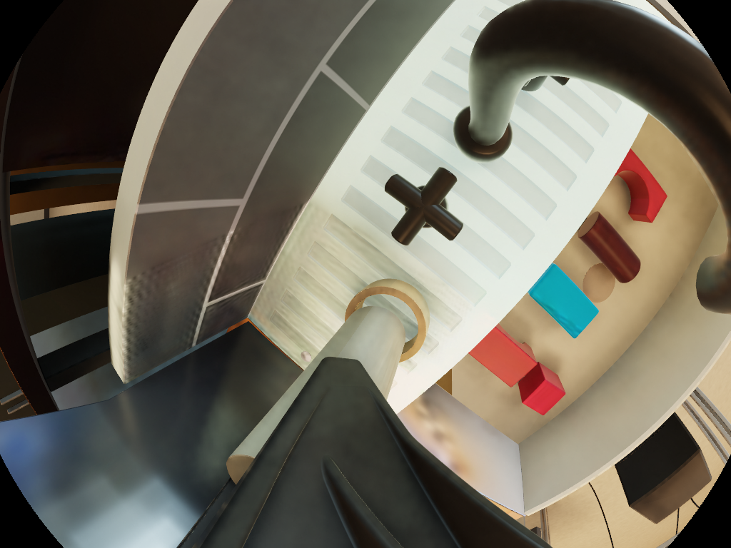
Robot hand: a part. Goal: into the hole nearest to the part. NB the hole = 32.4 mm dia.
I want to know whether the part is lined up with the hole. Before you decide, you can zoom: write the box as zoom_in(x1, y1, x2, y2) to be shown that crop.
zoom_in(290, 260, 450, 420)
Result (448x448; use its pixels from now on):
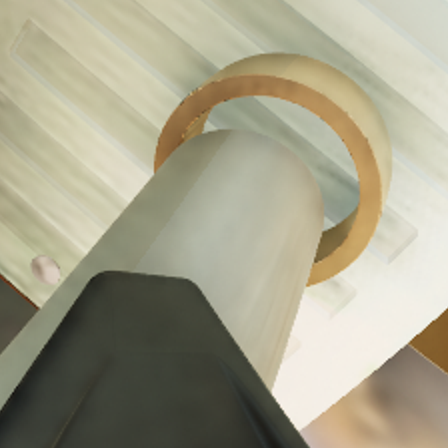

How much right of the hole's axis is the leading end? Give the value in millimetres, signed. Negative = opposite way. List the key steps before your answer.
Leading end at [238, 208], hole at [263, 188]
Gap along the axis ≈ 4.0 mm
Pushed straight in, it lands at [245, 199]
Its miss has a component of 18.3 px left
Scale that way ≈ 5.7 px/mm
Offset = 18.3 / 5.7 = 3.2 mm
Answer: -3.2

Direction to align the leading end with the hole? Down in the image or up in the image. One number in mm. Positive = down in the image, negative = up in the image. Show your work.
Leading end at [238, 208], hole at [263, 188]
Gap along the axis ≈ 4.0 mm
Pushed straight in, it lands at [245, 199]
Its miss has a component of 13.2 px down in the image
Scale that way ≈ 5.28 px/mm
Offset = 13.2 / 5.28 = 2.5 mm
Answer: -2.5

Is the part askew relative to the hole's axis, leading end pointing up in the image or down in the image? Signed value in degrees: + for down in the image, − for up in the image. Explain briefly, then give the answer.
Leading end at [238, 208]
20 mm back along its center line: [205, 268]
If it were straight, that would be at [197, 265]
The difference has a component of 1.6 px down in the image
At about 5.87 px/mm, that's 1.6 / 5.87 = 0.3 mm
Its tail end leans asin(0.3 / 20) = 1° that way, so its leading end points up in the image
Answer: -1

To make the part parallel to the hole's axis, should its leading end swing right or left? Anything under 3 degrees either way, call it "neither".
Right

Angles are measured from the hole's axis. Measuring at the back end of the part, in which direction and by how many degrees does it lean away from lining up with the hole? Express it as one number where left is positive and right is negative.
-4°

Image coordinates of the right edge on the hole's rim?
[359, 200]

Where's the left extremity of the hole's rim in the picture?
[172, 175]

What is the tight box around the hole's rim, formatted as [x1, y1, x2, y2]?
[174, 97, 358, 272]

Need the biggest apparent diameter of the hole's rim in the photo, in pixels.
192 px

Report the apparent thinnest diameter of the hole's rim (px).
168 px

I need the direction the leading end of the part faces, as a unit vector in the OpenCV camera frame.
[0.26, -0.24, 0.93]

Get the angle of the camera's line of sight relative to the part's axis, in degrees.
30 degrees

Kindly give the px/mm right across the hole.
5.7

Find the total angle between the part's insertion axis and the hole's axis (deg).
4 degrees
